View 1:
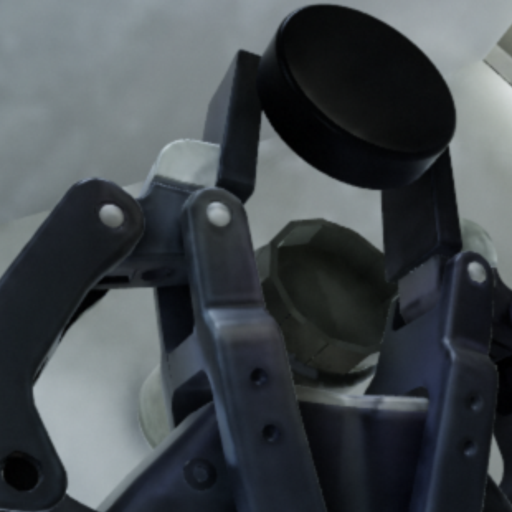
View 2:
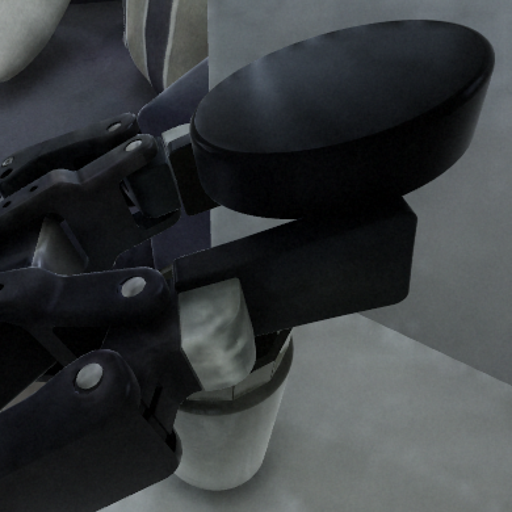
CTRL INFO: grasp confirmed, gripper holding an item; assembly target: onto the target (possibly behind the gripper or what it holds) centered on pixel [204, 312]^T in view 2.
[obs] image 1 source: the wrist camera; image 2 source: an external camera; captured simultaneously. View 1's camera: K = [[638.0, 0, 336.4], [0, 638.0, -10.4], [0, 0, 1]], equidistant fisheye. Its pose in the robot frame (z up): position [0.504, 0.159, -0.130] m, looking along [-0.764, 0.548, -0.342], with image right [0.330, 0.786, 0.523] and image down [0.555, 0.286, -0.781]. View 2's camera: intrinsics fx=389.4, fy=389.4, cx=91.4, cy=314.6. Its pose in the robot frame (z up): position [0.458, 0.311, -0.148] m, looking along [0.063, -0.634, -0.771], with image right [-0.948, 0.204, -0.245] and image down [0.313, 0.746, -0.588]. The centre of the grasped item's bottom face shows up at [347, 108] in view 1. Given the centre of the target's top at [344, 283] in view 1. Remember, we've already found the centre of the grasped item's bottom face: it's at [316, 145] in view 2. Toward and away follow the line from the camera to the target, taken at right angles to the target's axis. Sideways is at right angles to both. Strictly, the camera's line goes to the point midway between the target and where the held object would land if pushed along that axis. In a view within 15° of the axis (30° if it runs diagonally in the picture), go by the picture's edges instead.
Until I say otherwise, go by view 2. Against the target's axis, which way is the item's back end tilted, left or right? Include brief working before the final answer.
Leading end at [316, 145]
10 mm back along its center line: [317, 94]
If it were straight, that would be at [328, 93]
The difference has a component of 10.3 px left
At about 6.44 px/mm, that's 10.3 / 6.44 = 1.6 mm
Its back end leans asin(1.6 / 10) = 9° that way, so its leading end points right
=> left
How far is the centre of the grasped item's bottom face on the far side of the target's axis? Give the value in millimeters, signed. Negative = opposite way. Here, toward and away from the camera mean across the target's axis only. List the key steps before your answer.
View 2: leading end at [316, 145], target at [204, 312]
View 1: leading end at [347, 108], target at [344, 283]
Let g be the gap along the axis, d the offset away from view 2's camera, and s the offset to the right in view 2
s ≈ 19.3 mm
In view 2 it looks 32.0 mm out along the axis: 0.59 g + 0.79 d - 0.13 s = 32.0
In view 1 it looks 28.9 mm out along the axis: 0.76 g - 0.28 d + 0.58 s = 28.9
Solving: g = 30.9 mm, d = 20.6 mm
=> 20.6
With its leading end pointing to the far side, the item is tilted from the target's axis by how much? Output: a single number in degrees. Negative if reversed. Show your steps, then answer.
If it were straight, the item would be seen about 58° from end-on
It's seen about 60° from end-on
Its back end leans 60 - 58 = 2° to the far side, so its leading end points to the near side
=> -2
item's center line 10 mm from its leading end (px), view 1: [368, 79]
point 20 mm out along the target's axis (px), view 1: [393, 232]
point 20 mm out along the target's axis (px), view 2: [202, 255]
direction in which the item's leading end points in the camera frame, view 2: [0.38, 0.63, 0.68]
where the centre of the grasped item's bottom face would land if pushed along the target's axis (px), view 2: [292, 255]
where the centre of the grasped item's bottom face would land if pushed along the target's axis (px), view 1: [281, 193]
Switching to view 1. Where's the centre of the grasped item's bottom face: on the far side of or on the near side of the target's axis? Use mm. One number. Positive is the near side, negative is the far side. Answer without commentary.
-11.4
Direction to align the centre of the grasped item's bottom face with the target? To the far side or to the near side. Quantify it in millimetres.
11.4 mm to the near side
